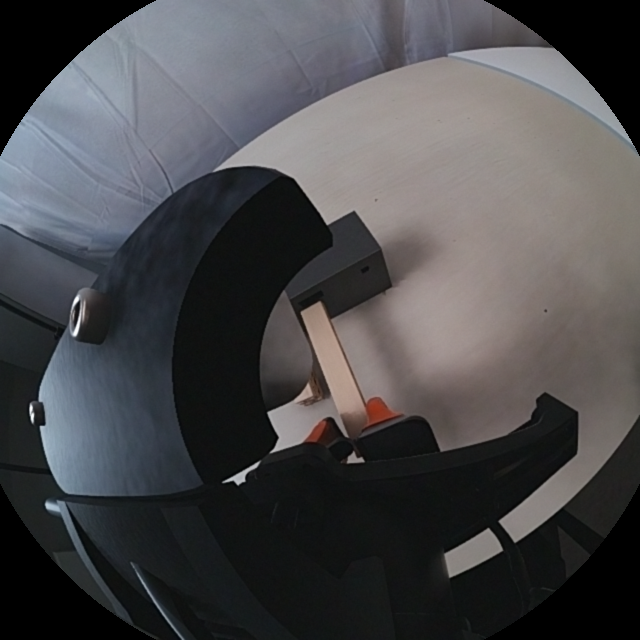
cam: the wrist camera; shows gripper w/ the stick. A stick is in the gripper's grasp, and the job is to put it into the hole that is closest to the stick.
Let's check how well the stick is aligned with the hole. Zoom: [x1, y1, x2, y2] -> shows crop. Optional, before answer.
[220, 290, 360, 430]
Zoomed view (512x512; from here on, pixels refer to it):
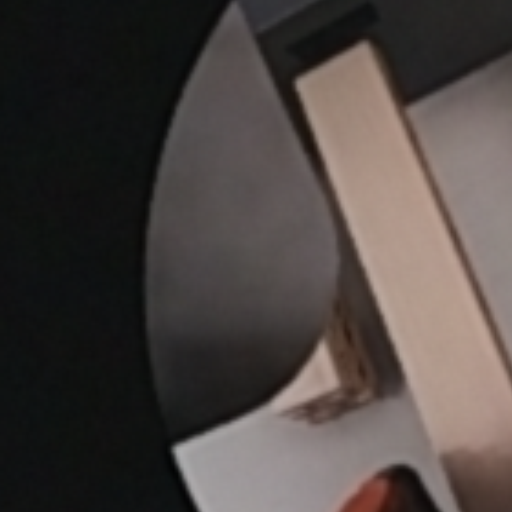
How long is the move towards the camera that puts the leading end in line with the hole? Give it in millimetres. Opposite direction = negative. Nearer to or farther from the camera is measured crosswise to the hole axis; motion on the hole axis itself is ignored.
6.5
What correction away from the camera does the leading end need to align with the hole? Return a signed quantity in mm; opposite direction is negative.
-6.5
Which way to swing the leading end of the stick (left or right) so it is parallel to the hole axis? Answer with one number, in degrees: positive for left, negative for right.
0
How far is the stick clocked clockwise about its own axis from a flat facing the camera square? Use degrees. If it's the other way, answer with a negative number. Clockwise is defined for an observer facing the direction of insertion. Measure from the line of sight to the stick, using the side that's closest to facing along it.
-16
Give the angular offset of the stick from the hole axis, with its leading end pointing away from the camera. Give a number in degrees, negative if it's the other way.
-1
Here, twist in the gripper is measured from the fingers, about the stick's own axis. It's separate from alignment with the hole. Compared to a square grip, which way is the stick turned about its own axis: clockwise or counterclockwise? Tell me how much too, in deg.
Counterclockwise, 2 degrees
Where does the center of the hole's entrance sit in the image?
(334, 33)
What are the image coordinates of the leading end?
(336, 64)
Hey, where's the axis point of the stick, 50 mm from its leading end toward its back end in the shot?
(429, 295)
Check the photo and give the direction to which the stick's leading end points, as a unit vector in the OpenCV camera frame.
[-0.34, -0.84, 0.43]
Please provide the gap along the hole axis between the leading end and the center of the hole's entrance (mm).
2.8 mm
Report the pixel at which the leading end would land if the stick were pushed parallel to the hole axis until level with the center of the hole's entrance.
(331, 52)
